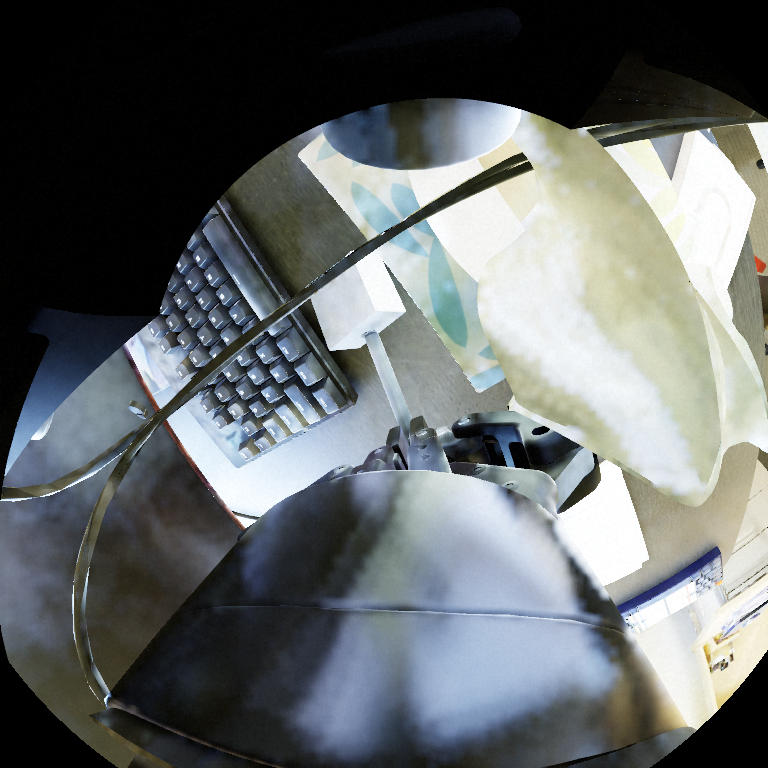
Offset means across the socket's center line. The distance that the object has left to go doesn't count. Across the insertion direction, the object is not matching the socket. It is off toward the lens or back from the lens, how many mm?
Toward the lens, 9.0 mm.
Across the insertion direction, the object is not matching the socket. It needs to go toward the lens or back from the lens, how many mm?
Back from the lens, 9.0 mm.
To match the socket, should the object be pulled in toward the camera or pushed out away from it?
Pushed out
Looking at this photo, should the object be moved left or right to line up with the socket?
It should be moved left.
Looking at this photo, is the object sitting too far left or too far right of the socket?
It's sitting too far right.
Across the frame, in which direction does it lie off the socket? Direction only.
right
